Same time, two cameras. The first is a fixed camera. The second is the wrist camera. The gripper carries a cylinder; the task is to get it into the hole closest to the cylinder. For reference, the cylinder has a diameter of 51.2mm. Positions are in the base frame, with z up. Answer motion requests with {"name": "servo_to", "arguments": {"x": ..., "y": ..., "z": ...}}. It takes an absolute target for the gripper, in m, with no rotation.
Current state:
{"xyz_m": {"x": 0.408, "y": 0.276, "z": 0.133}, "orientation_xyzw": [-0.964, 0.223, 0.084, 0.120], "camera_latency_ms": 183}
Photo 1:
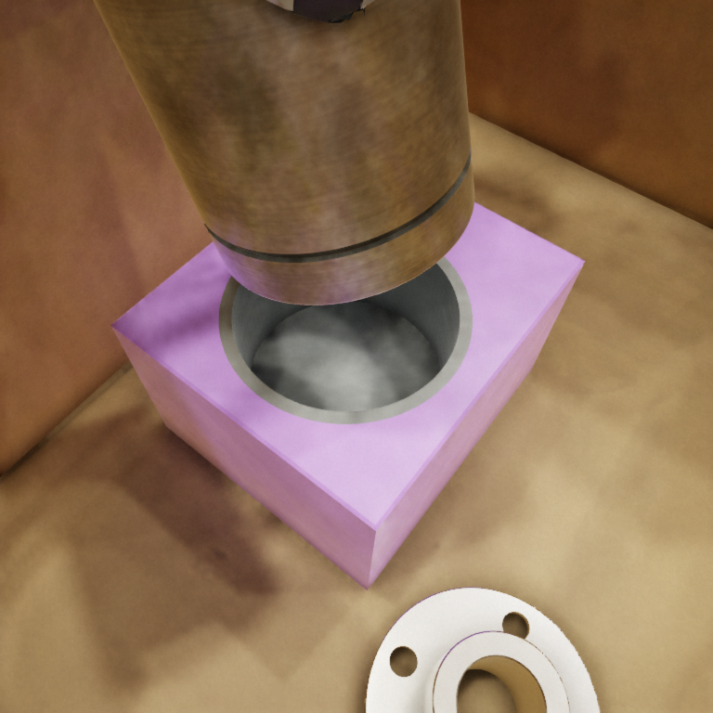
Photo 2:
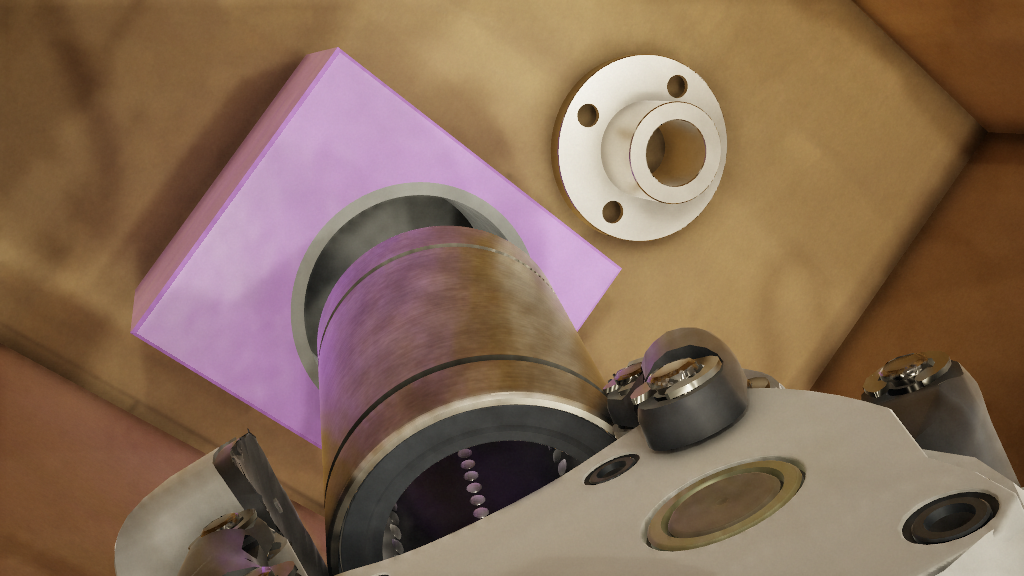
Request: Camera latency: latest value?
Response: 183 ms
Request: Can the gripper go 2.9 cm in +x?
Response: {"name": "servo_to", "arguments": {"x": 0.437, "y": 0.276, "z": 0.133}}
